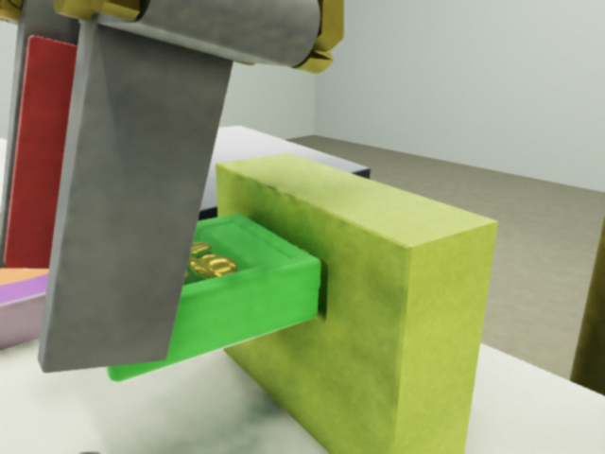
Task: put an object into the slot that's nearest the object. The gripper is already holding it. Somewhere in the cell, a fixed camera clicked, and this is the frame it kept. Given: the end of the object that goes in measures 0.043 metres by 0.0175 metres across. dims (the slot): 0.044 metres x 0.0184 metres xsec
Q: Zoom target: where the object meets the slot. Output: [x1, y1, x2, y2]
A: [160, 160, 390, 390]
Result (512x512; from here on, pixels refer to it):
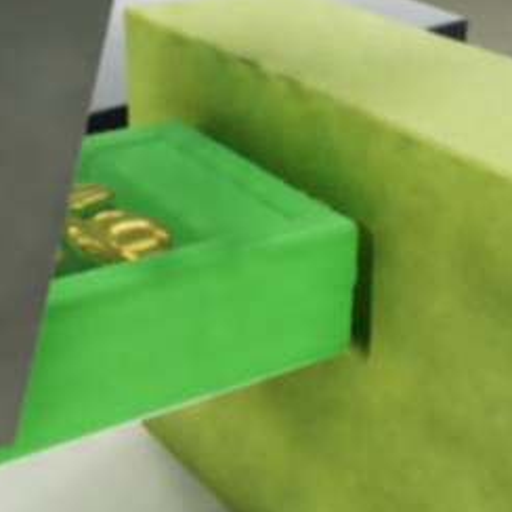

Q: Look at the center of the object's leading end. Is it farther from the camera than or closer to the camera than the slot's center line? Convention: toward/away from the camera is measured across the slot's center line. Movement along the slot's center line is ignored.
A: closer

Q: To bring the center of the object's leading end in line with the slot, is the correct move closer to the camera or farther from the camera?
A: farther

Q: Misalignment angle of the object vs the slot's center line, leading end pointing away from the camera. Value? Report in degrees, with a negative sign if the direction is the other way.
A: -1

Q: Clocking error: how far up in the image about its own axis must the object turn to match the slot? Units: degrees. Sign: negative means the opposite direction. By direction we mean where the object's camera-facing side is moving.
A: 1

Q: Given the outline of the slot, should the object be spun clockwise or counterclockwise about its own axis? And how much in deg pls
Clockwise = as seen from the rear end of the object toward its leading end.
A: counterclockwise, 1°

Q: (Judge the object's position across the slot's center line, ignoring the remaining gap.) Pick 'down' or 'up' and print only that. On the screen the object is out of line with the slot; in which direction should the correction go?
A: down

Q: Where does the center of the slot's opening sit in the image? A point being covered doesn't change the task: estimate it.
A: (266, 237)

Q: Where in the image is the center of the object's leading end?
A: (262, 223)

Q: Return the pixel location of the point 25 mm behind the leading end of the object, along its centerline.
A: (81, 268)

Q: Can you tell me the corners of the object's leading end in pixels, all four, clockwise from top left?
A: (181, 114), (364, 221), (358, 353), (182, 225)

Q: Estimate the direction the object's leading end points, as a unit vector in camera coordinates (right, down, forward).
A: [0.82, -0.18, 0.54]

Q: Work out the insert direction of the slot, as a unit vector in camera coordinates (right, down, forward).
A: [0.81, -0.19, 0.55]

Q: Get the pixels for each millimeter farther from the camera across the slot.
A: 3.9

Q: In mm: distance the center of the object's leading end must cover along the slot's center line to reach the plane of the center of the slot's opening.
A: 0.9 mm

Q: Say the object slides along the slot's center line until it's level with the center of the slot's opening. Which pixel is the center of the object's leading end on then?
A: (267, 222)

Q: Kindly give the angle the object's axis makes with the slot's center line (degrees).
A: 1°
